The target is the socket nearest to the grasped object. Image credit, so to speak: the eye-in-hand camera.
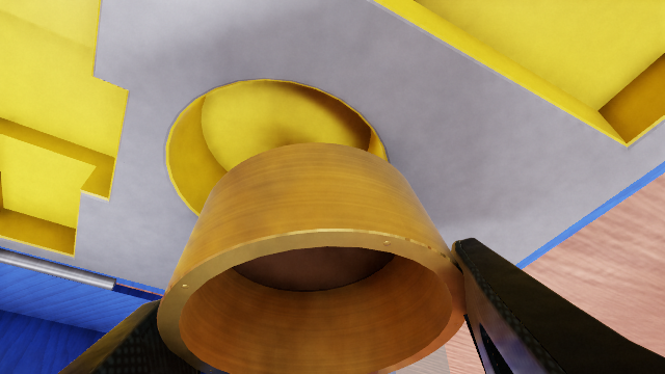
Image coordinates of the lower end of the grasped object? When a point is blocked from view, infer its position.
[312, 226]

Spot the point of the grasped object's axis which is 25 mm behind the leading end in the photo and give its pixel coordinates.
[319, 324]

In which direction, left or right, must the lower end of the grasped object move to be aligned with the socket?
left

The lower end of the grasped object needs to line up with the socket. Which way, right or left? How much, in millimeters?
left, 10 mm

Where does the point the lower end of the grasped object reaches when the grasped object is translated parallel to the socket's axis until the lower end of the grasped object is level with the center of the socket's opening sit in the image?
[315, 181]

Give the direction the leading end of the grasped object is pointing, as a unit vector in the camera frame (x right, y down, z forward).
[-0.09, -0.68, 0.73]

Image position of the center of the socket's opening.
[279, 181]

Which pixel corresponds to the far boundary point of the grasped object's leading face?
[302, 285]

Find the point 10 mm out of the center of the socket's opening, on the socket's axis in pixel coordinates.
[274, 207]

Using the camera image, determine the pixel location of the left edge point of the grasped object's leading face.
[202, 222]
